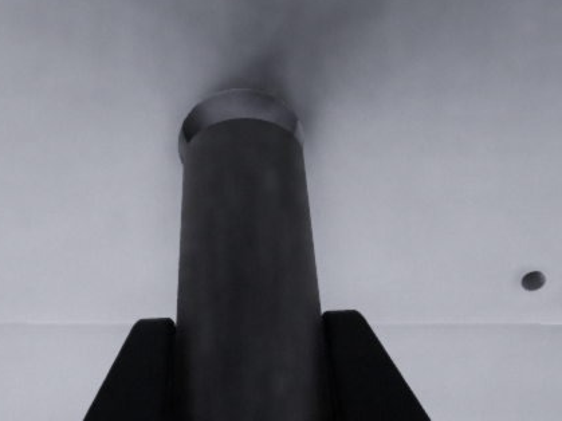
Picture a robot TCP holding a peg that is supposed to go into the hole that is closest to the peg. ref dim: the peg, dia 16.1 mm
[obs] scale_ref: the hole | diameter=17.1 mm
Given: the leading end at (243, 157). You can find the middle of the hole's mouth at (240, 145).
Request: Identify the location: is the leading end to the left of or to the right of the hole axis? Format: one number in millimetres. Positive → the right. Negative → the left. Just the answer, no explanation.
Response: 0.2

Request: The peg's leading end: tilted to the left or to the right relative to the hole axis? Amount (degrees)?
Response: 1° right

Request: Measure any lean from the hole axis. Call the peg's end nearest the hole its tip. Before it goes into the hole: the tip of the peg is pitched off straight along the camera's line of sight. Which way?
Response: Toward the lens

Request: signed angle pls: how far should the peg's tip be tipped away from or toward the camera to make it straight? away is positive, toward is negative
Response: +17°
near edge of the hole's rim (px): (237, 89)
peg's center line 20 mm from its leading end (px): (247, 286)
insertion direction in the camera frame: [-0.01, -0.44, 0.90]
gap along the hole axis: 3.3 mm
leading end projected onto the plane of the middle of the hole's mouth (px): (242, 145)
